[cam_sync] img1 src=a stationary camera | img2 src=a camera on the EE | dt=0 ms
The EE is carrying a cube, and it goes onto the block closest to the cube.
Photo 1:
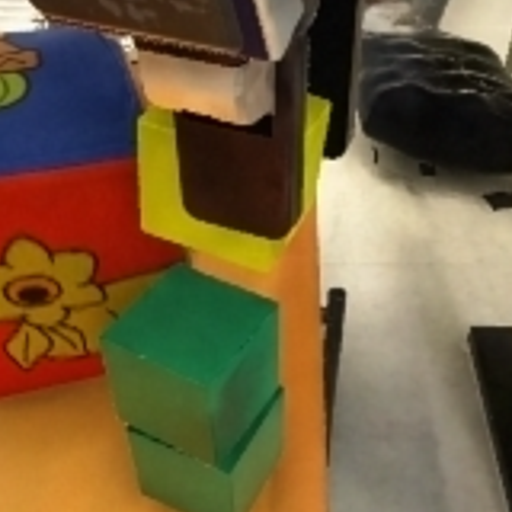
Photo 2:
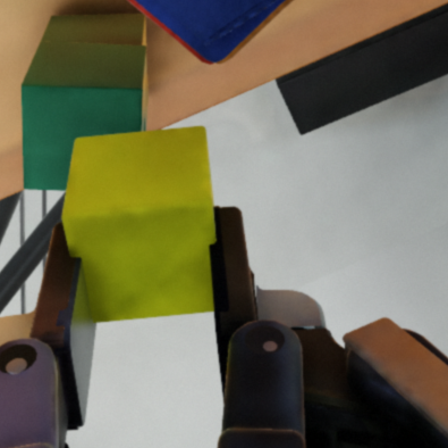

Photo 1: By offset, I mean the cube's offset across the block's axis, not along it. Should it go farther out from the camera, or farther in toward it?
Farther in toward the camera, 13.1 mm.

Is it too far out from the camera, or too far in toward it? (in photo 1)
Too far out from the camera, 13.1 mm.

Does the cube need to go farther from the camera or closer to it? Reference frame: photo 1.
Closer to the camera, by 13.1 mm.

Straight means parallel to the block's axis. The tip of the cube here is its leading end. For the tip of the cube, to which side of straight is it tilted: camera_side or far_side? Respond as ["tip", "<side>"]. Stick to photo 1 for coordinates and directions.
["tip", "far_side"]

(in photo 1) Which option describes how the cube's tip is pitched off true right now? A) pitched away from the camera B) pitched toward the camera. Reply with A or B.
A

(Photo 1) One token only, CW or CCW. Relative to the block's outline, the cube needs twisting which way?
CW

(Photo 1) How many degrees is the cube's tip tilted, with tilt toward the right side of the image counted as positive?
-6.2°

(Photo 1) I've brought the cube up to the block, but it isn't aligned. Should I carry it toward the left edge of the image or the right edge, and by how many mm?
The left edge, 10.6 mm
